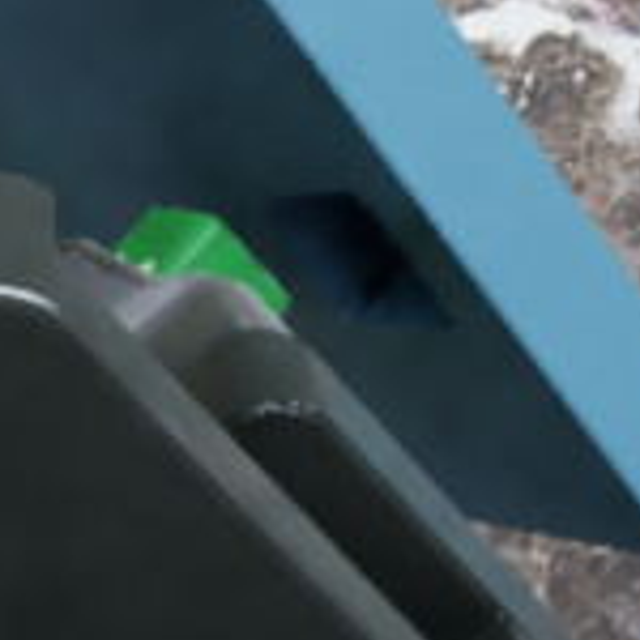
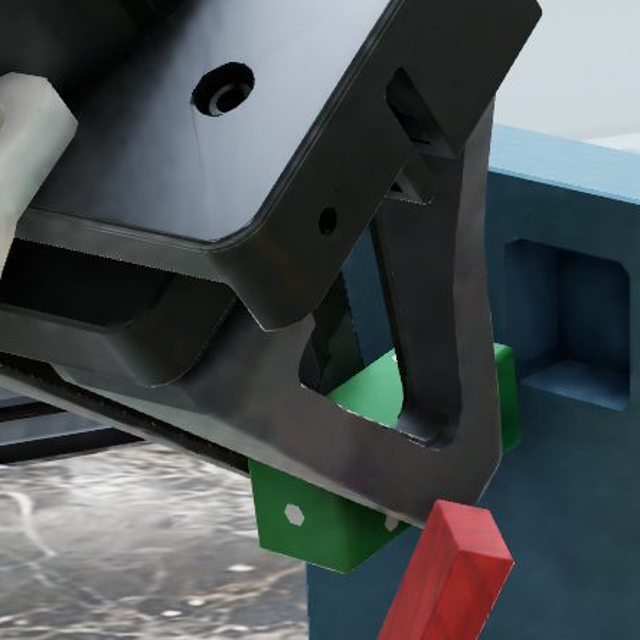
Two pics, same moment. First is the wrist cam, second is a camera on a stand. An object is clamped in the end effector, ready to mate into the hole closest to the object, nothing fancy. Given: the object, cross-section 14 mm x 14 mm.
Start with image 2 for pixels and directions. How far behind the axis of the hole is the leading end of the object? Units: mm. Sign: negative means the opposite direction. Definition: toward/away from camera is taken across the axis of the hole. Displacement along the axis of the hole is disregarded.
11.4
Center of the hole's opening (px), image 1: x=353, y=261
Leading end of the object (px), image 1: x=224, y=250
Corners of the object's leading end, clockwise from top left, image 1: x=154, y=199, x=215, y=210, x=297, y=302, x=233, y=286
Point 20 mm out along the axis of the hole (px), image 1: x=239, y=399
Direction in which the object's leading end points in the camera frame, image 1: [0.63, -0.71, 0.30]
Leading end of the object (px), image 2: x=475, y=382
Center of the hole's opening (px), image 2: x=566, y=323
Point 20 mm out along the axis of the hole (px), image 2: x=463, y=370
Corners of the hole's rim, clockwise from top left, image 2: x=504, y=234, x=629, y=264, x=630, y=413, x=507, y=380
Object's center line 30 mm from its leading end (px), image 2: x=326, y=491
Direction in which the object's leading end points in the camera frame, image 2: [0.55, -0.42, 0.73]
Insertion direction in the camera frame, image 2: [0.60, -0.28, 0.75]
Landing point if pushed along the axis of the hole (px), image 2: x=512, y=365
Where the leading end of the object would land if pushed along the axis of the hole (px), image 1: x=265, y=203
